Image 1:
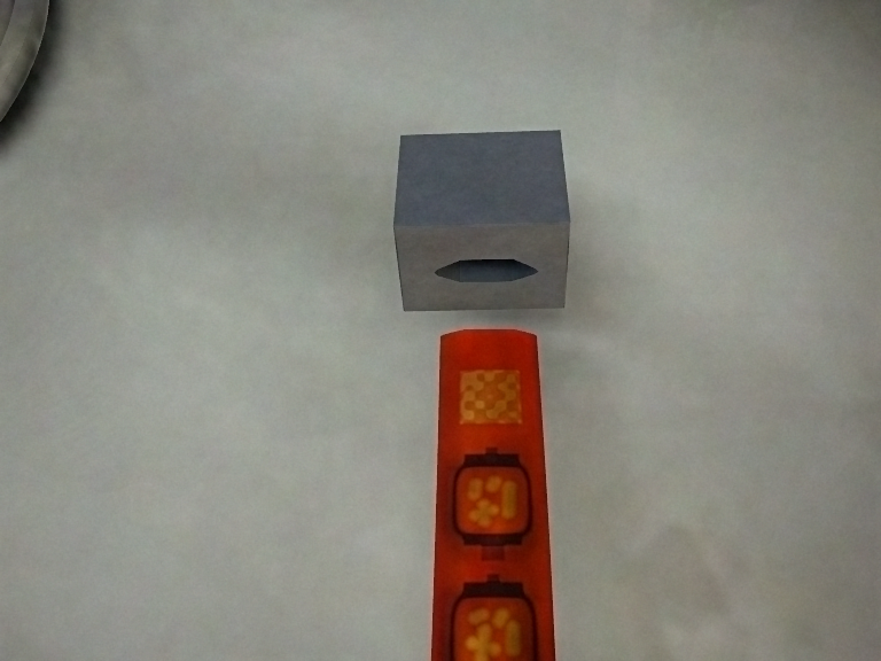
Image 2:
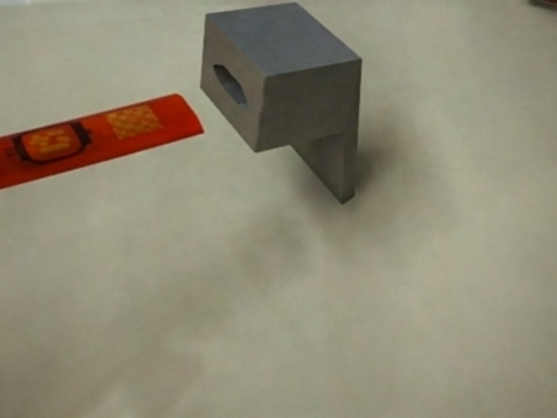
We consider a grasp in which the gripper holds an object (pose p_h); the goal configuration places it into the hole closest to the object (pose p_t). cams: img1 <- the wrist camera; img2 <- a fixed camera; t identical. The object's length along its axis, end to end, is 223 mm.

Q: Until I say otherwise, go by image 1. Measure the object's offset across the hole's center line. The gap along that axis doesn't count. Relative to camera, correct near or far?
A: Near

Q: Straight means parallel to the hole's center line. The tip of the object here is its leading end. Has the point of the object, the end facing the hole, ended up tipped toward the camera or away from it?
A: Toward the camera

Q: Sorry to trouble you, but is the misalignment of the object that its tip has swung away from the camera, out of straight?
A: No

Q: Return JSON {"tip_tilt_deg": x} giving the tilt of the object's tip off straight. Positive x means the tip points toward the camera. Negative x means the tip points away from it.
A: {"tip_tilt_deg": 4}
